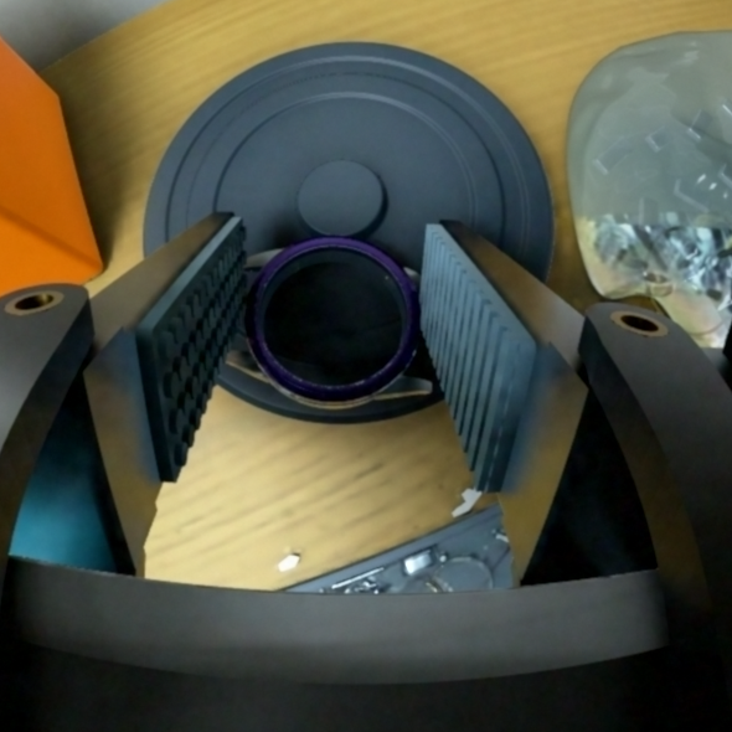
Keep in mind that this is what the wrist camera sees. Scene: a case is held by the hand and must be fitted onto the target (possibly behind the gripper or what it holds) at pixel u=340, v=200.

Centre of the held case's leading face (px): (332, 326)
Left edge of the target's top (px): (145, 273)
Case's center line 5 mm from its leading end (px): (333, 319)
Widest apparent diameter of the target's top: 413 px
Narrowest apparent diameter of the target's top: 378 px
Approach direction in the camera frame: [0.09, 0.14, 0.99]
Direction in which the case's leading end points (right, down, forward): [-0.03, 0.27, 0.96]
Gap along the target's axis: 6 mm
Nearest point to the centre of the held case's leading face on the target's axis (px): (338, 190)
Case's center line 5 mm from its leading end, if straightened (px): (330, 322)
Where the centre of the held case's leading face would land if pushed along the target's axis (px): (335, 331)
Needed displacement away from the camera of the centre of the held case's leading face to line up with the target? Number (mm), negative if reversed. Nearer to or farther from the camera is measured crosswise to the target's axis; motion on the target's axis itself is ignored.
32
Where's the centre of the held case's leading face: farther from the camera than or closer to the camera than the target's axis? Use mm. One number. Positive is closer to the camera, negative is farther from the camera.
32
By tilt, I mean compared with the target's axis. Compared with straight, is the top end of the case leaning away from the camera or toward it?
Away
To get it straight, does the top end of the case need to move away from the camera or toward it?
Toward
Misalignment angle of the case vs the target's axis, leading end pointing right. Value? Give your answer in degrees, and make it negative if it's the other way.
-9
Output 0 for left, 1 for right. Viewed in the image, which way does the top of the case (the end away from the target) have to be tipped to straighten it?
0
